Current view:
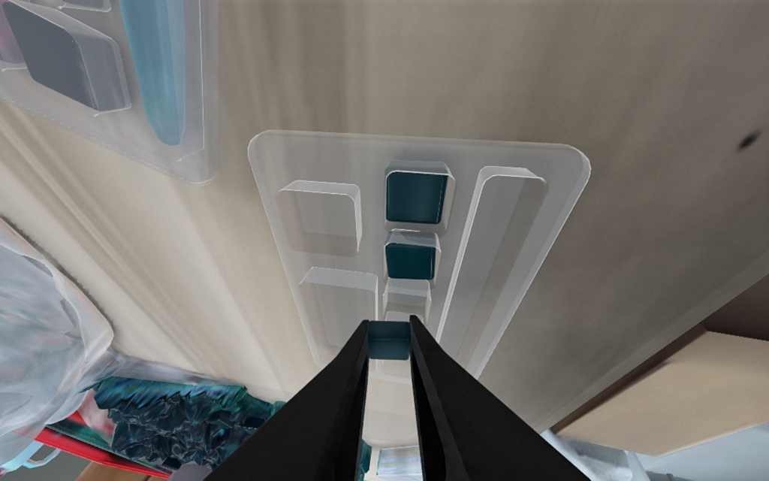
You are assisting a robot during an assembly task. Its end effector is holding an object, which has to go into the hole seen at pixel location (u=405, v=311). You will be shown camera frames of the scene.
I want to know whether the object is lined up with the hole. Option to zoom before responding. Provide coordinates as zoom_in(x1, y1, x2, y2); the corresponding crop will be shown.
zoom_in(290, 240, 440, 390)
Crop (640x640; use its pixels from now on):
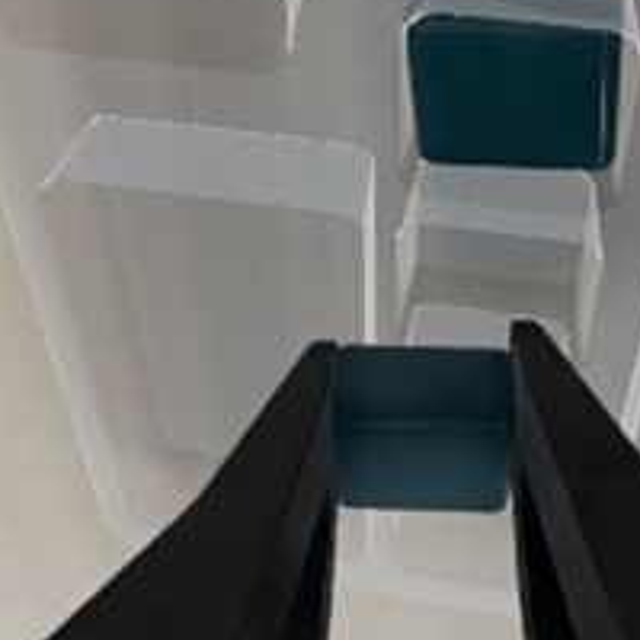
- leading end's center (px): x=423, y=388
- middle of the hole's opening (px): x=492, y=305
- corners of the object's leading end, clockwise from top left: x=332, y=335, x=516, y=339, x=504, y=437, x=340, y=432
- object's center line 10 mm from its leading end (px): x=421, y=473
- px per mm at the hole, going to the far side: 5.7
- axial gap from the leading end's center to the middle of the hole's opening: 4 mm
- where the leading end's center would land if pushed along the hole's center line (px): x=427, y=361
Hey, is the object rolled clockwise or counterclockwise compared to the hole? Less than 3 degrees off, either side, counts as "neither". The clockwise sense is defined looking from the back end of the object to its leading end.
neither
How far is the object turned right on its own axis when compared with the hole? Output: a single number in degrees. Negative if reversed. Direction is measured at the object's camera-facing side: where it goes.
-1
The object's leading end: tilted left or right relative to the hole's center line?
left
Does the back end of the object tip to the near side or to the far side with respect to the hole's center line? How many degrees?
far side, 1 degree
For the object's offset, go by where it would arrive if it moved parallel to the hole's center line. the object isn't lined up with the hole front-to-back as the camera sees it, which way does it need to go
forward, toward the camera
